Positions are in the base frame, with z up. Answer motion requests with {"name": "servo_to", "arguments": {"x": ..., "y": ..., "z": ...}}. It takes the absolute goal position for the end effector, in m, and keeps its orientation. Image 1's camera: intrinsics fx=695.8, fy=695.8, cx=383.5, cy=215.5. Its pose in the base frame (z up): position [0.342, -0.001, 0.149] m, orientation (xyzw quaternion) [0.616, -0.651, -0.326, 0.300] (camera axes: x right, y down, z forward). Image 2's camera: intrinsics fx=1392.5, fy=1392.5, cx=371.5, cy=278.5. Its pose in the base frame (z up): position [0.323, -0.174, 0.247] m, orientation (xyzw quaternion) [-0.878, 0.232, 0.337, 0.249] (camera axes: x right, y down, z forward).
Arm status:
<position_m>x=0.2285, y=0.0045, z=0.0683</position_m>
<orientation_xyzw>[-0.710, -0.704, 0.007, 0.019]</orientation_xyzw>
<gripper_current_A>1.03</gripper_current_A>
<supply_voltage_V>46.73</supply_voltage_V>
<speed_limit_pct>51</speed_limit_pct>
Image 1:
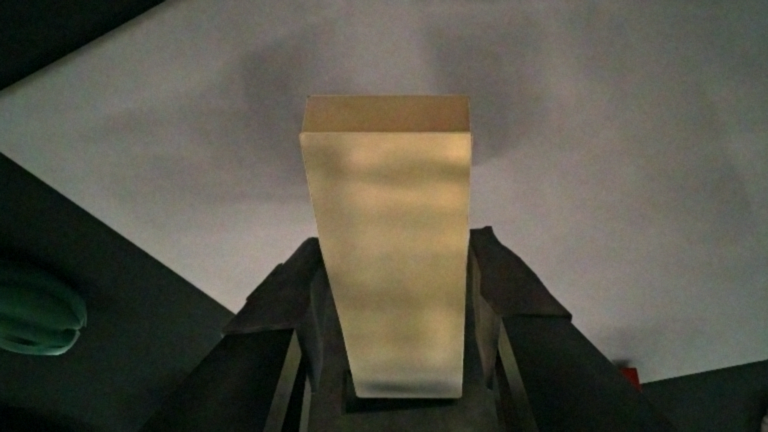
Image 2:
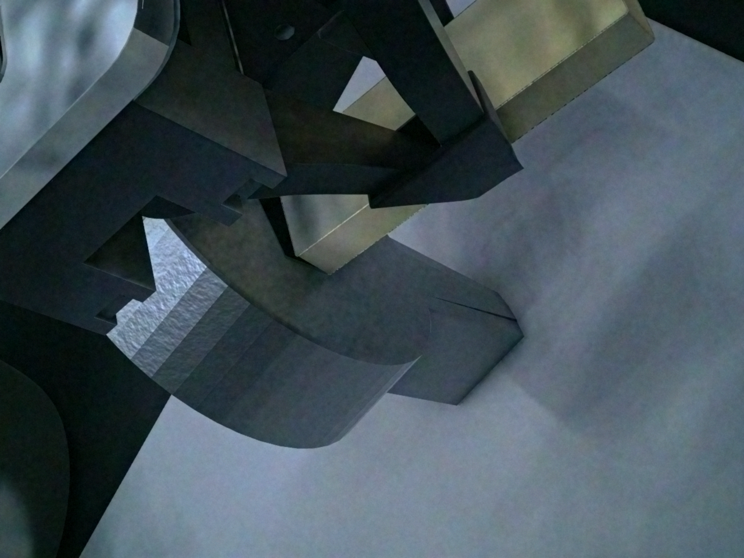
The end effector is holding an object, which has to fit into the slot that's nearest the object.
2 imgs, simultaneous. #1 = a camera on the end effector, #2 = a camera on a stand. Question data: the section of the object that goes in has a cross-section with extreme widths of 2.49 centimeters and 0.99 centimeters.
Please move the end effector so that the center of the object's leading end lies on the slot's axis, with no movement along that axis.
{"name": "servo_to", "arguments": {"x": 0.2280, "y": 0.0078, "z": 0.0684}}

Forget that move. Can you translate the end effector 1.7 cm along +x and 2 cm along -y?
{"name": "servo_to", "arguments": {"x": 0.2455, "y": -0.0155, "z": 0.0683}}
